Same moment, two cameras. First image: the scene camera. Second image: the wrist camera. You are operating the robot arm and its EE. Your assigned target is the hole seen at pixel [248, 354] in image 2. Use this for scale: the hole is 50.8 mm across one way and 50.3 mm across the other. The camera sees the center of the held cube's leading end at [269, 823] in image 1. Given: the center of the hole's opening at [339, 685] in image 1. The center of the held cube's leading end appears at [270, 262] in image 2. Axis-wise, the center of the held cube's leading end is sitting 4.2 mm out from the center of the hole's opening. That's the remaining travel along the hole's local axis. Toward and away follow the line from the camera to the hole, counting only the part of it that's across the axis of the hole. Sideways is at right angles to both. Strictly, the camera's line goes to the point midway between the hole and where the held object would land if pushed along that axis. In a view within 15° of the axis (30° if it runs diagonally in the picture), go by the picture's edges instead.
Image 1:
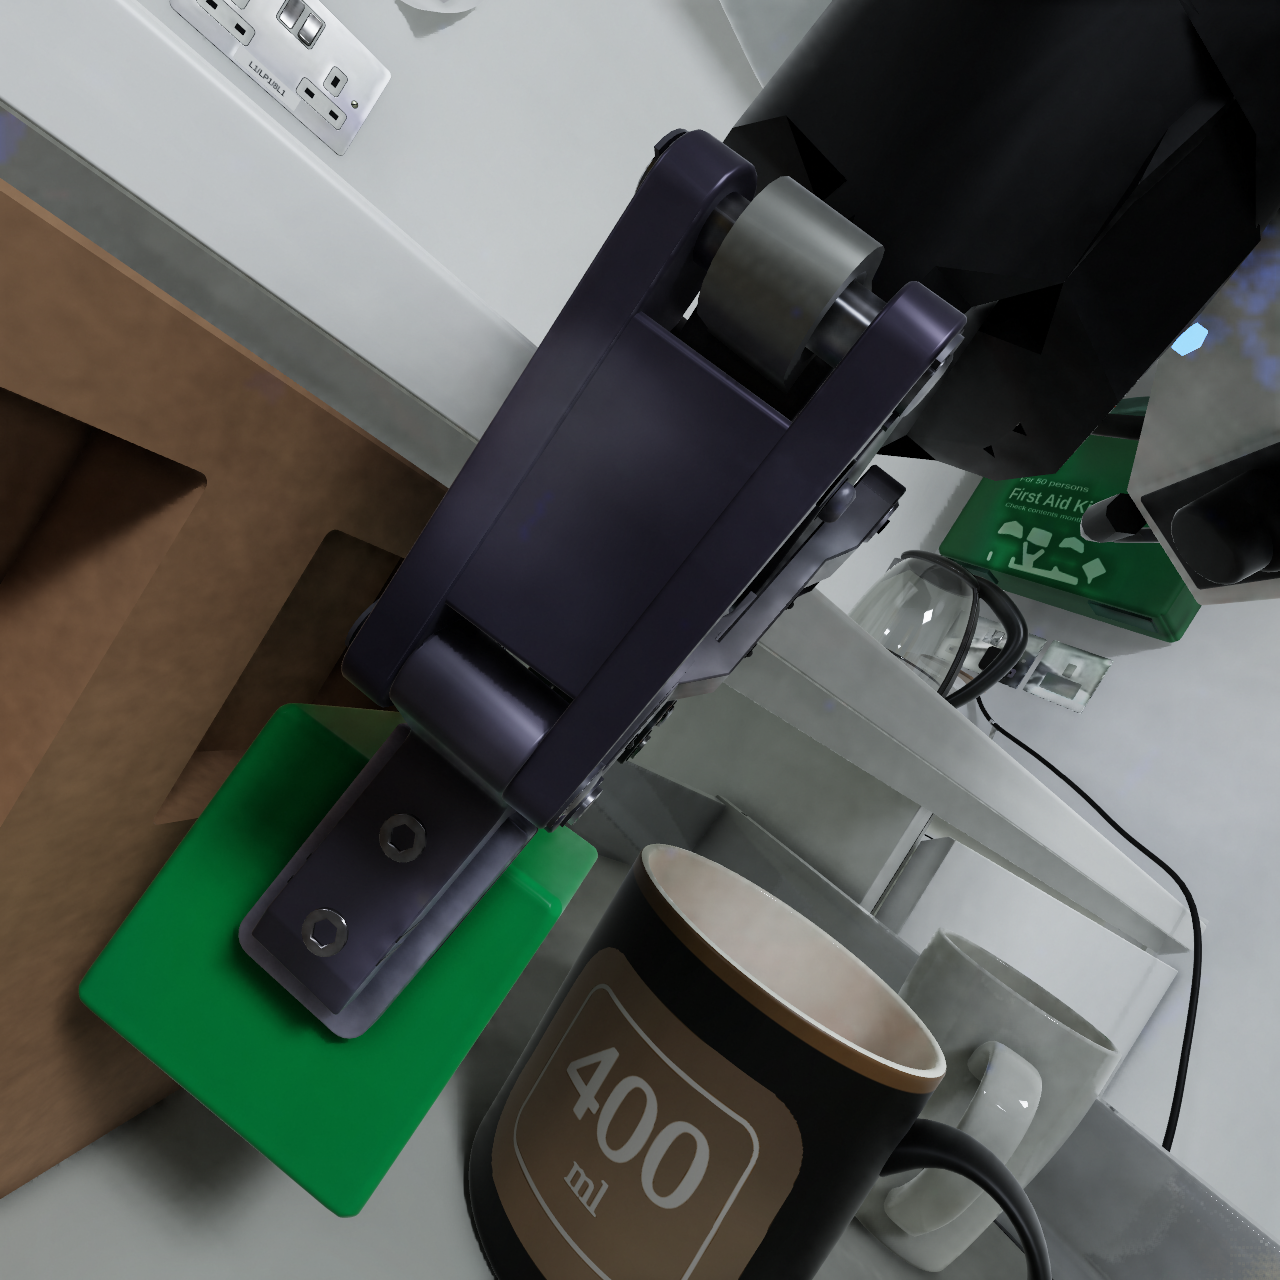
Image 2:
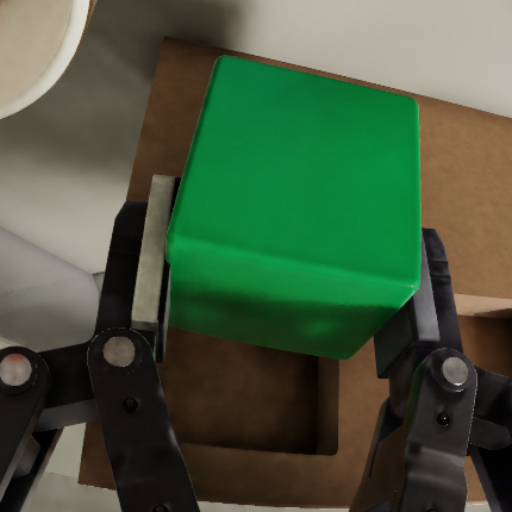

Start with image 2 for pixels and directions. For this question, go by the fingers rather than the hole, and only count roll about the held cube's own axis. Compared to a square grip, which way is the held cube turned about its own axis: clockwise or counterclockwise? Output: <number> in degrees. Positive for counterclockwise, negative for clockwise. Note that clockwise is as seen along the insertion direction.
-7
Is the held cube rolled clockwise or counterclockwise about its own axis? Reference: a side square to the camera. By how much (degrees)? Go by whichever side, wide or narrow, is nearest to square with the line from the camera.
Counterclockwise, 10°
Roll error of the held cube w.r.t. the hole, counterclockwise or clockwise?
Clockwise
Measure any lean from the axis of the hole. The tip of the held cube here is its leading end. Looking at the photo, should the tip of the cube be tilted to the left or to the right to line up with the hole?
To the left.
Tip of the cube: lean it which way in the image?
Left
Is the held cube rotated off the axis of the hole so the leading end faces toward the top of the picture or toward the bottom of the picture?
Down
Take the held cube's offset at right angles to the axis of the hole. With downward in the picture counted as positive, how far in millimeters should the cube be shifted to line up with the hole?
+25 mm
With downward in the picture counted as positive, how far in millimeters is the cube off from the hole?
-25 mm
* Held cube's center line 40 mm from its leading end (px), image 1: [454, 964]
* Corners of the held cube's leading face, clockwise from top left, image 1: [280, 697], [405, 708], [261, 912], [62, 997]
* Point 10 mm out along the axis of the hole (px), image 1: [382, 715]
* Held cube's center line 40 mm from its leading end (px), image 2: [299, 184]
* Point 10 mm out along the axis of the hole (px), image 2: [257, 345]
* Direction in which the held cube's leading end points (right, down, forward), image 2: [-0.18, 0.60, 0.78]
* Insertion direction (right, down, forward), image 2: [-0.28, 0.56, 0.78]
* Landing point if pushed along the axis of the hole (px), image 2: [267, 267]
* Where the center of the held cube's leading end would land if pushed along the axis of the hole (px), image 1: [251, 809]
